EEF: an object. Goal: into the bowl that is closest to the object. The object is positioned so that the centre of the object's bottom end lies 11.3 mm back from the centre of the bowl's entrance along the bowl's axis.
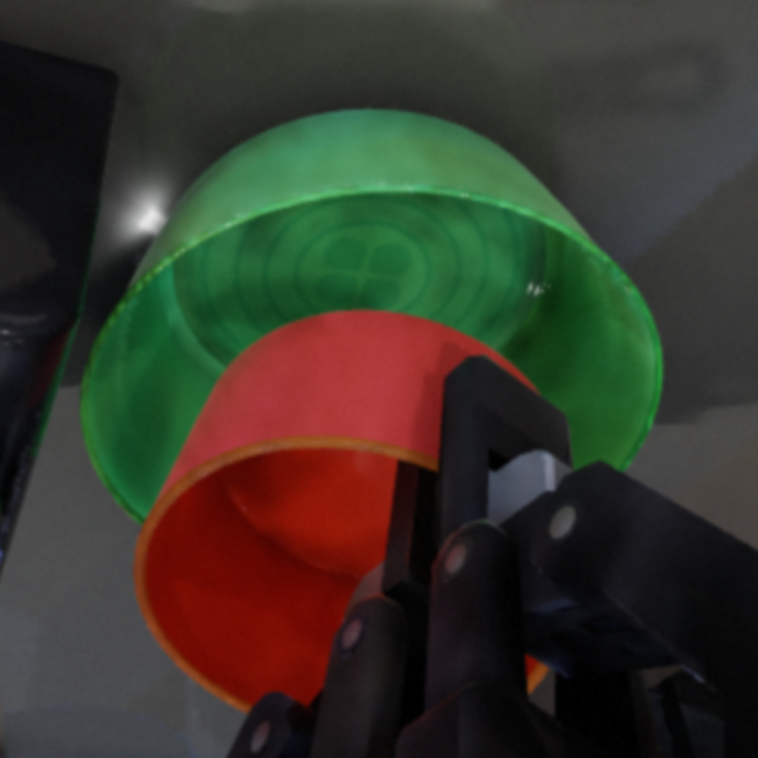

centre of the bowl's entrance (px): (380, 418)
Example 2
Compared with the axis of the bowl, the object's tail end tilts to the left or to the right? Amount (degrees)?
left, 14°
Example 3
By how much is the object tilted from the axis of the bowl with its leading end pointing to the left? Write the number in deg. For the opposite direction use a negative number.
-14
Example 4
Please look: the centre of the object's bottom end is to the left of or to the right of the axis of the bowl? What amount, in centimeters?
right, 0.13 cm
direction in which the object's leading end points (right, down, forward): [0.14, -0.48, 0.86]
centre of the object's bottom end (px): (390, 447)
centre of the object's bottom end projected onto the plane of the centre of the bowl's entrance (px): (384, 402)
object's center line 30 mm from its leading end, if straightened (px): (406, 587)
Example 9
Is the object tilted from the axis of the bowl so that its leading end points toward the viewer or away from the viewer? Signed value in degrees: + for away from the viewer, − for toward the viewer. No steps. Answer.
7
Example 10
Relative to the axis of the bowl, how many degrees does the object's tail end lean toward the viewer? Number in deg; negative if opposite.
7
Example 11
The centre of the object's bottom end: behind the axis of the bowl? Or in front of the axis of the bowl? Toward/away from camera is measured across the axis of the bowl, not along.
in front
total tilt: 16°
